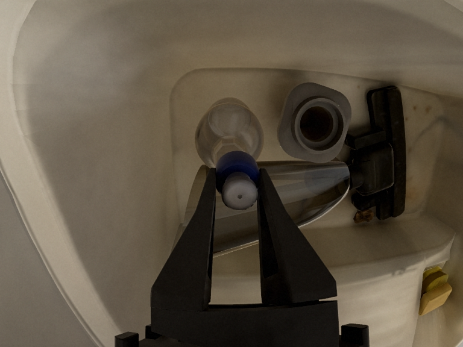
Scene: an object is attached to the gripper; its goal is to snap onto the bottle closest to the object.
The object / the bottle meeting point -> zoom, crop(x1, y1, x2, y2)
crop(190, 120, 290, 220)
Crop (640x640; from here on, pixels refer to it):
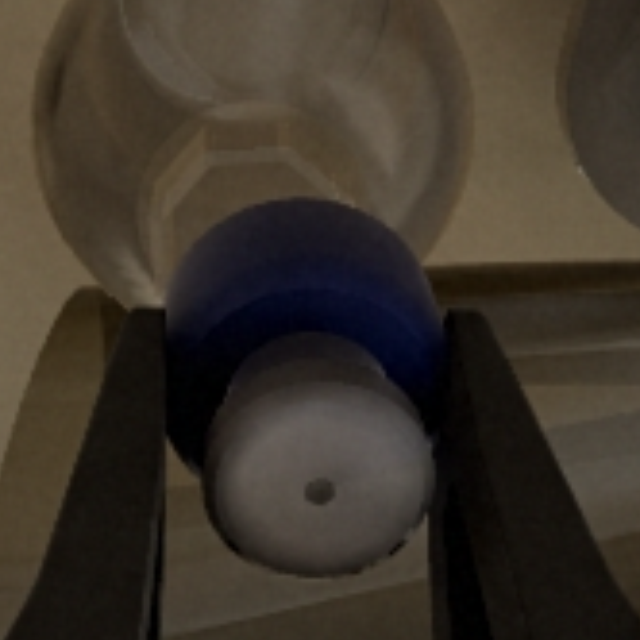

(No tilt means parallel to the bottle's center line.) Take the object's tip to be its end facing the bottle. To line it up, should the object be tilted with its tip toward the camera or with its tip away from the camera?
Tilt it 5° with its tip away from the camera.

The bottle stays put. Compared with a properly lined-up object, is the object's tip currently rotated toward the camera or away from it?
The tip is rotated 5° toward the camera.

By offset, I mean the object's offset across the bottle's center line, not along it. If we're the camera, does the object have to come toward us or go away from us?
toward us

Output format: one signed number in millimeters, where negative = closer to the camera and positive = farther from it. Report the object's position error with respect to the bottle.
7

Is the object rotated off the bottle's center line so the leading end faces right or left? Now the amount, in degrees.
left, 1 degree
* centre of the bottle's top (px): (254, 248)
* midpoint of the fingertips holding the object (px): (302, 337)
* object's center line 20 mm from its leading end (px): (311, 429)
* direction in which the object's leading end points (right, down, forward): [-0.04, -0.44, 0.90]
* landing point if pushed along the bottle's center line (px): (297, 315)
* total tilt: 5 degrees
